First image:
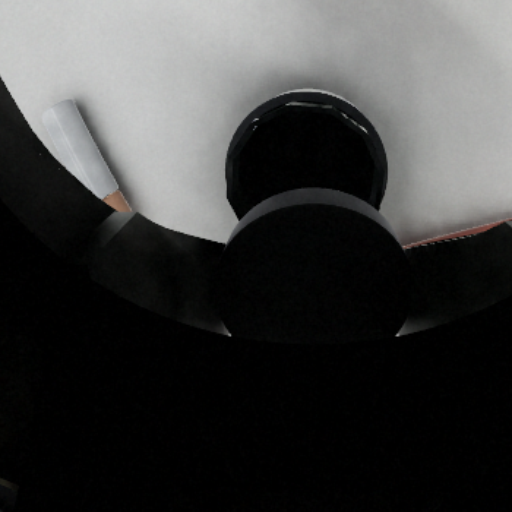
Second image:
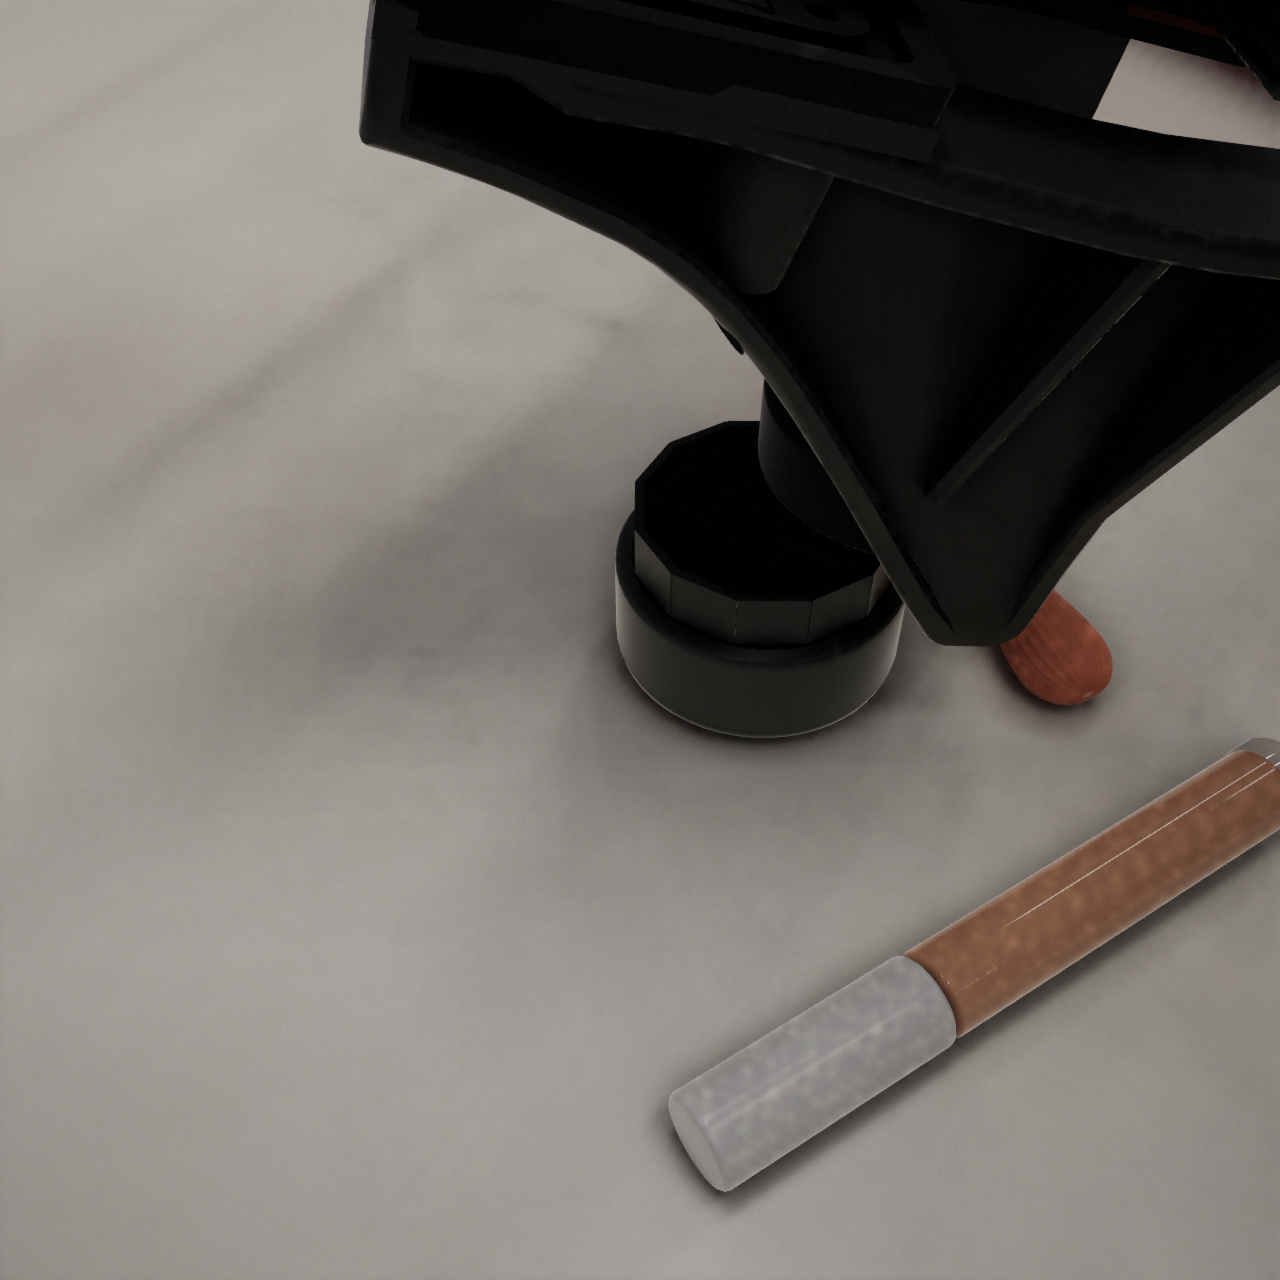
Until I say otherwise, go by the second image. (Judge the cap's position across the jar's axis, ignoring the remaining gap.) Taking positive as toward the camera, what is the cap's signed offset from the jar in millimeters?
-8.2 mm
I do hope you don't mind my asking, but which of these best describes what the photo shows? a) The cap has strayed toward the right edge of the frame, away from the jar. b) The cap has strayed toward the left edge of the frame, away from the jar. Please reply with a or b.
a
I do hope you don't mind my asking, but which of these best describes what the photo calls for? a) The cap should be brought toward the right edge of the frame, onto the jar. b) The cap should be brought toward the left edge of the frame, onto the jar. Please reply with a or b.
b
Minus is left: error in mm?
21.0 mm
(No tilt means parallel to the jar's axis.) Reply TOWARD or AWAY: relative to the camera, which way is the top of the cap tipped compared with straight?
AWAY
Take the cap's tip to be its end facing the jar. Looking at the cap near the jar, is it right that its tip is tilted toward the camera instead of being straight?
Yes
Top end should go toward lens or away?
toward
